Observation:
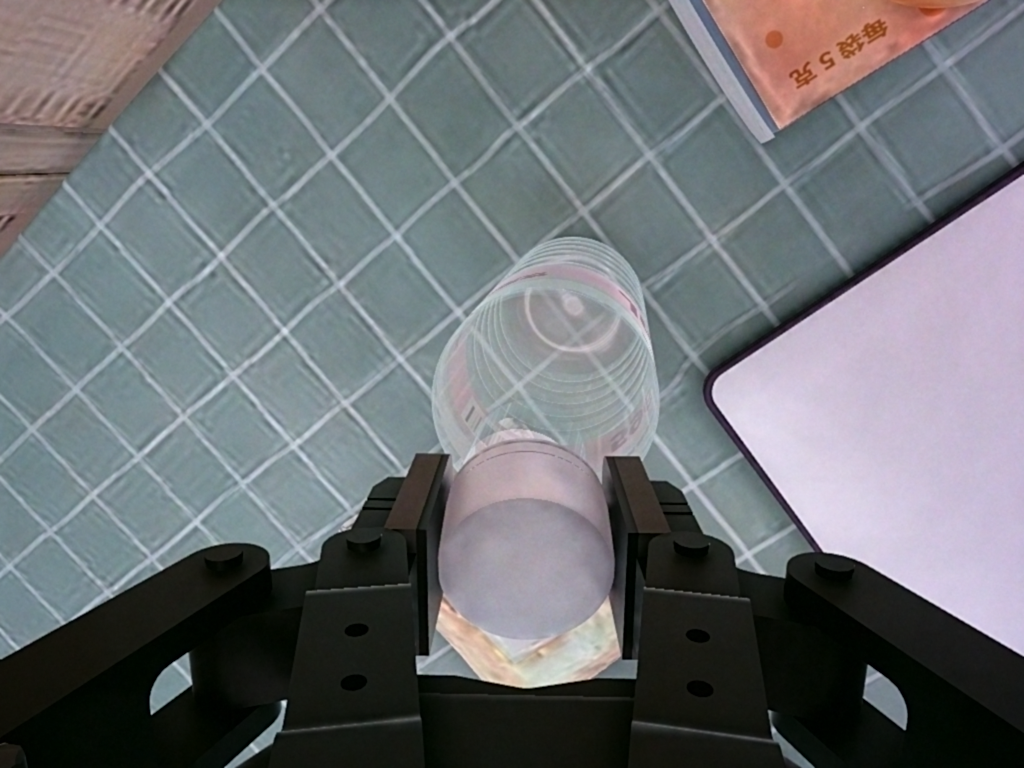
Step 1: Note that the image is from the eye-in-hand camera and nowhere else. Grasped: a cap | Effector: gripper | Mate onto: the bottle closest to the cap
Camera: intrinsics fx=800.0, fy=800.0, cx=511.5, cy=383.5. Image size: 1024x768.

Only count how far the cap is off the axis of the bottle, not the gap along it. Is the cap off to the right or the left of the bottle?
It's off to the right.
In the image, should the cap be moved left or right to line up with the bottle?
Left
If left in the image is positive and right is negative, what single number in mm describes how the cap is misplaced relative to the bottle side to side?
-2.5 mm
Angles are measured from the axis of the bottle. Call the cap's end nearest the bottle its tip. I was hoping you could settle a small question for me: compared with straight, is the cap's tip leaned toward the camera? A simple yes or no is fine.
Yes
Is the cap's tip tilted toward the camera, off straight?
Yes.
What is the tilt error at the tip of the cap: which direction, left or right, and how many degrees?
Left, 8°
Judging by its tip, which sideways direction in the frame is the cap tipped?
Left
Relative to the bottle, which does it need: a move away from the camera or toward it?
away
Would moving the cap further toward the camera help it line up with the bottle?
No
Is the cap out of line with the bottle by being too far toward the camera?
Yes
